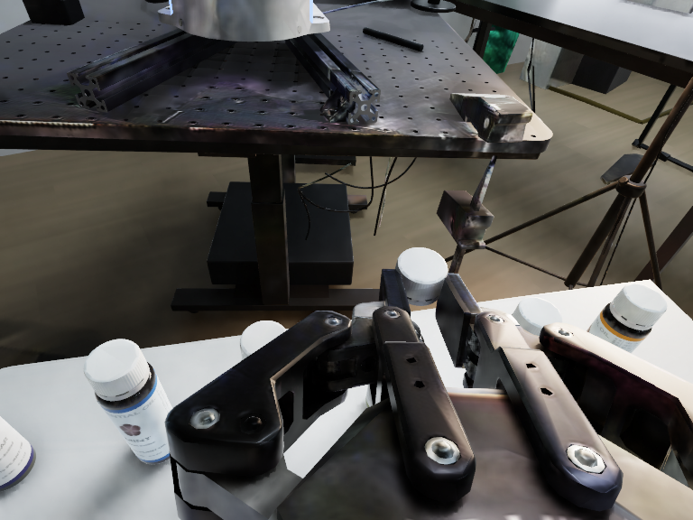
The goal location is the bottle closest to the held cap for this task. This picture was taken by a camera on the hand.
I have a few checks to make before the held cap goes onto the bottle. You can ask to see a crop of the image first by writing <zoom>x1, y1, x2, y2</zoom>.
<zoom>340, 260, 460, 380</zoom>
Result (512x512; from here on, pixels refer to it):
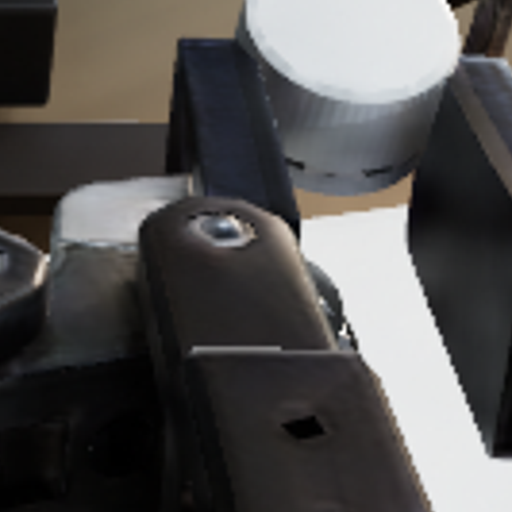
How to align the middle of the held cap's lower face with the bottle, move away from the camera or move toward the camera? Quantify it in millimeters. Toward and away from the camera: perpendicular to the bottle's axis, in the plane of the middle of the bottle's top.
toward, 2.4 mm
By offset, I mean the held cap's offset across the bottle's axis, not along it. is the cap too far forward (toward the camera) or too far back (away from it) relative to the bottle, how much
too far back, 2.4 mm
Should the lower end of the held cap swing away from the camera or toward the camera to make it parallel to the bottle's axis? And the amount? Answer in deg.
toward, 4°
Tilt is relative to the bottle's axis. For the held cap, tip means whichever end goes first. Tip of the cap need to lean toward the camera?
Yes
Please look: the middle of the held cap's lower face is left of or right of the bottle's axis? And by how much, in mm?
right, 0.4 mm
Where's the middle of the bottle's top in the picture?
[272, 303]
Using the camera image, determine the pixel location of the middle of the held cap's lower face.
[325, 111]
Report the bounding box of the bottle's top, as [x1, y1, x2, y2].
[201, 246, 343, 363]
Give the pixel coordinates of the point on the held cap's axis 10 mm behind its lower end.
[344, 46]
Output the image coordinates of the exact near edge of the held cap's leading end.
[305, 192]
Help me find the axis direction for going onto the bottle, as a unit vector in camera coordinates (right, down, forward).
[-0.06, 0.73, 0.68]
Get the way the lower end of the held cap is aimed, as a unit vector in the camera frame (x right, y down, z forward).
[-0.05, 0.68, 0.73]
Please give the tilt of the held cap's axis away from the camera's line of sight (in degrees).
41°
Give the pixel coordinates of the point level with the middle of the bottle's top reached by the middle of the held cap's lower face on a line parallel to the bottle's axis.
[279, 288]
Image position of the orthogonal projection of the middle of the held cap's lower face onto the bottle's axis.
[317, 126]
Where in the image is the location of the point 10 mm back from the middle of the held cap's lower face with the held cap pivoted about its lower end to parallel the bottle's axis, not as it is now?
[344, 40]
